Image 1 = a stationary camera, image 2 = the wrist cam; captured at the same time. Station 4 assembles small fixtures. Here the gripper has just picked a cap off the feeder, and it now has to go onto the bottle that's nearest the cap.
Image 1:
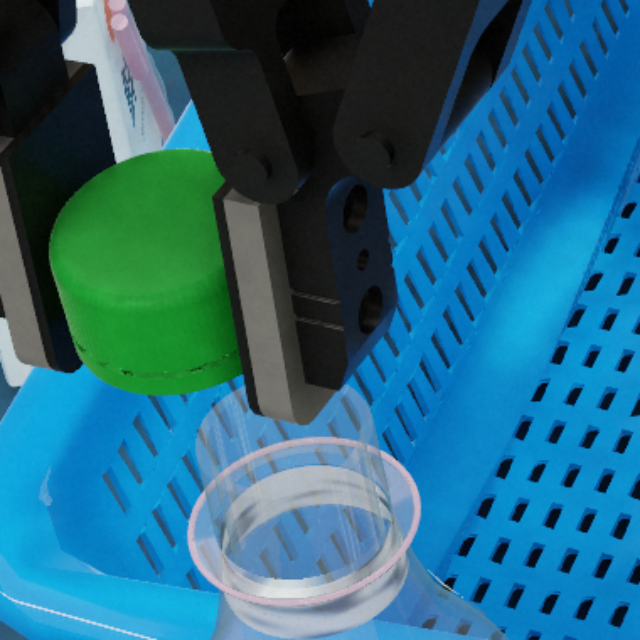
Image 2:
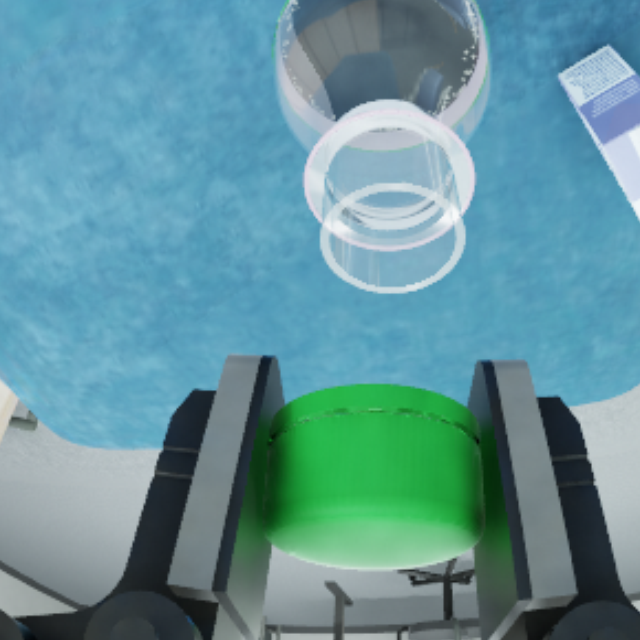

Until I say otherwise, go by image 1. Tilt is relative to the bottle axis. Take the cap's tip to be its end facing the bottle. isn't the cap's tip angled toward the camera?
no
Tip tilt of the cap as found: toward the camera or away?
As found, the tip is tilted 2° away from the camera.
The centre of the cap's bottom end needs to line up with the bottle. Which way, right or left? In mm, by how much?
right, 8.9 mm
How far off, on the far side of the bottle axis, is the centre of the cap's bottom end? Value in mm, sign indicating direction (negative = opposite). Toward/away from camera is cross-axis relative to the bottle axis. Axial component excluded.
-6.3
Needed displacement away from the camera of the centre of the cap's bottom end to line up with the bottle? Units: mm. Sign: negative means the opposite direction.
+6.3
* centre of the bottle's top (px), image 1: [283, 434]
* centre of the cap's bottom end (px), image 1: [186, 312]
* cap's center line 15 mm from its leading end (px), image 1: [160, 231]
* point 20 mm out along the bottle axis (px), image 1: [258, 328]
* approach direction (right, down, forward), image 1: [0.19, 0.70, 0.69]
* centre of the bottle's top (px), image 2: [392, 242]
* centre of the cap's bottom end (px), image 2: [374, 437]
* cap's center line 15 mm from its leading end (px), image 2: [373, 534]
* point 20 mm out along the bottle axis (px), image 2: [397, 332]
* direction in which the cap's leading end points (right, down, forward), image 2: [0.03, -0.72, 0.69]
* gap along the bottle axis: 31.3 mm
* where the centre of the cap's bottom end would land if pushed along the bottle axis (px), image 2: [373, 286]
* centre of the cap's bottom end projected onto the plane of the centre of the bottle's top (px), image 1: [227, 480]
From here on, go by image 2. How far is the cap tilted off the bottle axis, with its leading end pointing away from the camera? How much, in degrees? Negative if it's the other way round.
-3
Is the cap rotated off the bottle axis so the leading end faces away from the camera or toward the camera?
toward
